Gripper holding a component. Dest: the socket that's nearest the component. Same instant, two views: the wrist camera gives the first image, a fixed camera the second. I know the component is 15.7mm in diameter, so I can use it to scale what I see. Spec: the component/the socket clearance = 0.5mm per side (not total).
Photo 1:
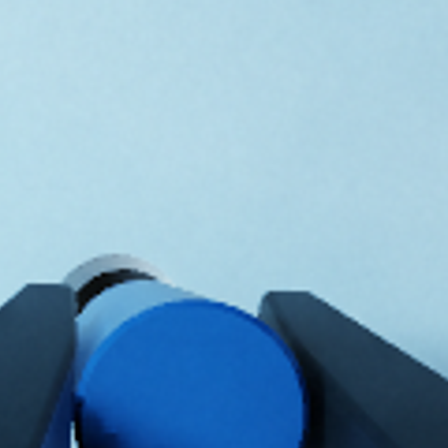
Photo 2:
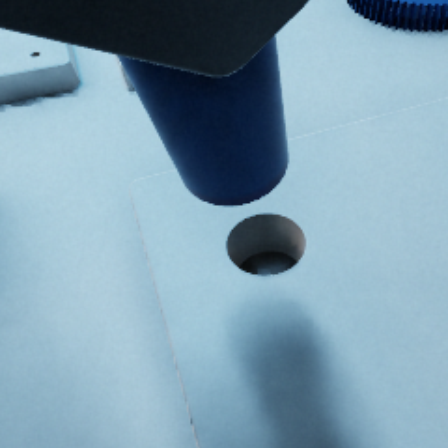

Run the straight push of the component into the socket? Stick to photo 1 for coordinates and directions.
Not yet. Tilt the component's upper end 7° left and 9° toward the top of the picture, pivoting on its lower end. Move the component 0.005 m left and 0.006 m toward the top of the picture. Then guide it straight in.
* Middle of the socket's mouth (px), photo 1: [115, 321]
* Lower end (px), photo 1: [143, 356]
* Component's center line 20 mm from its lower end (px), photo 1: [158, 375]
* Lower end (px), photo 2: [234, 162]
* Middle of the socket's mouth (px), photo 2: [266, 242]
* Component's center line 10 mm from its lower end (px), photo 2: [218, 106]
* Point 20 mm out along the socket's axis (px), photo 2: [259, 168]
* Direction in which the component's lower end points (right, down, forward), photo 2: [0.05, 0.39, 0.92]
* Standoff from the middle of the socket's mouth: 0.027 m
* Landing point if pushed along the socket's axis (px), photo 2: [251, 271]
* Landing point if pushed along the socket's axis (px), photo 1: [156, 370]
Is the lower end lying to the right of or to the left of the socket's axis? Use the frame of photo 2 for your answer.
Left
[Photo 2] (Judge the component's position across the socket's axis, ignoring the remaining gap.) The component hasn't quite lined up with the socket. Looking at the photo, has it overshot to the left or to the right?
It has overshot to the left.
